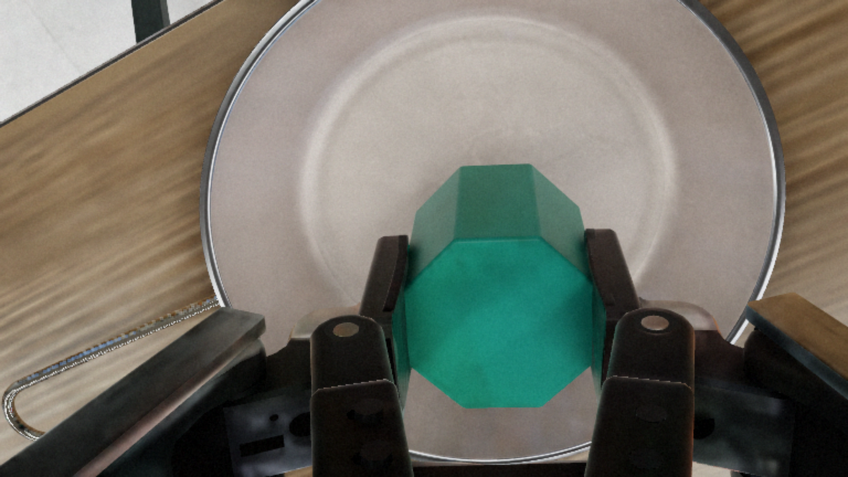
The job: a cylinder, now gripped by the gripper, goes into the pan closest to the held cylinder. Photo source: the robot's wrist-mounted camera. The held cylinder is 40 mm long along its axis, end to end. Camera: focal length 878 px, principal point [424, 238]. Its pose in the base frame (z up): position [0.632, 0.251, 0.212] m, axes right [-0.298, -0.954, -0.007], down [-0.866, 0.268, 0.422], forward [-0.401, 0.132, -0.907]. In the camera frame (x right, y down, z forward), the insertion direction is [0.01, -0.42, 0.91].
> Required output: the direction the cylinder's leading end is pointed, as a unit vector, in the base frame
[-0.02, -0.05, -1.00]

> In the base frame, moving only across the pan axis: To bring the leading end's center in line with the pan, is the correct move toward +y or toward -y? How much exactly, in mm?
+y, 1 mm

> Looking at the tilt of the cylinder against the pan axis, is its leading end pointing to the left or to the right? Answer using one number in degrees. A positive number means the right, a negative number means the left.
3

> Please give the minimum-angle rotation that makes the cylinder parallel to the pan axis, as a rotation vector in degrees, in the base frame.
[3, -1, 0]

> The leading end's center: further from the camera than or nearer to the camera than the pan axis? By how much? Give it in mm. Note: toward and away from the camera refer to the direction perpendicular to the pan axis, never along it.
0 mm

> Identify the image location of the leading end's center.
[497, 239]

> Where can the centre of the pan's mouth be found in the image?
[490, 234]

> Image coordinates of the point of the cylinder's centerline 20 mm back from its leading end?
[498, 279]

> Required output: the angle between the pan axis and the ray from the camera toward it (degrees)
25°

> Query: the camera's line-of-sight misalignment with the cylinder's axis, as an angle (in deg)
25°

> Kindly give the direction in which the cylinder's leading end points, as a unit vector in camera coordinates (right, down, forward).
[0.07, -0.42, 0.91]

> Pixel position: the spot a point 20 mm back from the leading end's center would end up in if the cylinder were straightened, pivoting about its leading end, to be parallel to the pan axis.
[504, 280]

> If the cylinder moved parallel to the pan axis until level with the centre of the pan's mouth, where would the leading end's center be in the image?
[496, 232]
